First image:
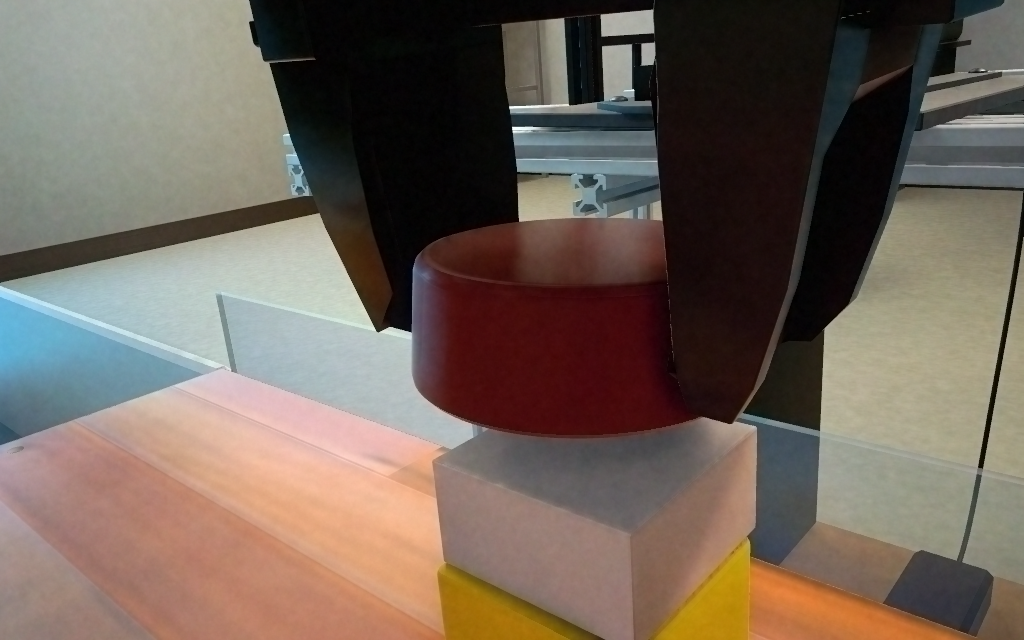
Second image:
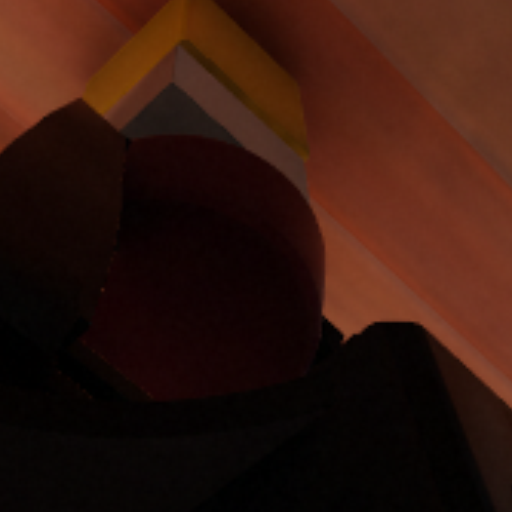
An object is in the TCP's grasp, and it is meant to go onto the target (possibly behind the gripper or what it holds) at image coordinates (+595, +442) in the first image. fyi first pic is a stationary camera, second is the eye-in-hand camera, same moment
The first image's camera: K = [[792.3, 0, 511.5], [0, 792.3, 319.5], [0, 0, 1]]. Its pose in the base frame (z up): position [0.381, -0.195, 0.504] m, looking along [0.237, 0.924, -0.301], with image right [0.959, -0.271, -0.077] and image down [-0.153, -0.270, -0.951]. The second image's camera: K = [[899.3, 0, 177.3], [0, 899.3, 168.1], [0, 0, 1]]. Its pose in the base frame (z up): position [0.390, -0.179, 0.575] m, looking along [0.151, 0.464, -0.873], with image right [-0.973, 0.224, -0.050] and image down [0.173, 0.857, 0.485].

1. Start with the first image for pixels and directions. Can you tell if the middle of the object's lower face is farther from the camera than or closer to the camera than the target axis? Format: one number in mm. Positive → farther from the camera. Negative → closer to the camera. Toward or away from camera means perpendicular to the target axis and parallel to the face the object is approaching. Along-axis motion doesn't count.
3.1
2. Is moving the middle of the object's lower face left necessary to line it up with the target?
No
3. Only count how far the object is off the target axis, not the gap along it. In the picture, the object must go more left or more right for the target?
More right
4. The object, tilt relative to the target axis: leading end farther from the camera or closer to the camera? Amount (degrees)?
1° closer
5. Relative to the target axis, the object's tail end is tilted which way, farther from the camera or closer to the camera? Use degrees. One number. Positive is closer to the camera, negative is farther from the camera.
-1
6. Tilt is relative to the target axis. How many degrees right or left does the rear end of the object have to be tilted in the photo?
3° left.
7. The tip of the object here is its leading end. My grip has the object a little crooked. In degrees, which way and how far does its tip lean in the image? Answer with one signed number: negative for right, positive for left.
3°
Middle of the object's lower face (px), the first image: (577, 371)
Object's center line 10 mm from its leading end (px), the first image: (576, 293)
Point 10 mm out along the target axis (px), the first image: (592, 367)
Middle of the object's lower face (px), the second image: (182, 255)
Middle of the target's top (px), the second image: (175, 205)
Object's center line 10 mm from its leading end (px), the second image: (175, 298)
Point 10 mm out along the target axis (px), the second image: (171, 243)
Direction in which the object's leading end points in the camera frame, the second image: [0.10, -0.49, 0.87]
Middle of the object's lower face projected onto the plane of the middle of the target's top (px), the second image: (184, 224)
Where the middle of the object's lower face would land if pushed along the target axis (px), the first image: (580, 432)
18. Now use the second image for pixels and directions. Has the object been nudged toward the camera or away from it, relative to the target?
Away from it
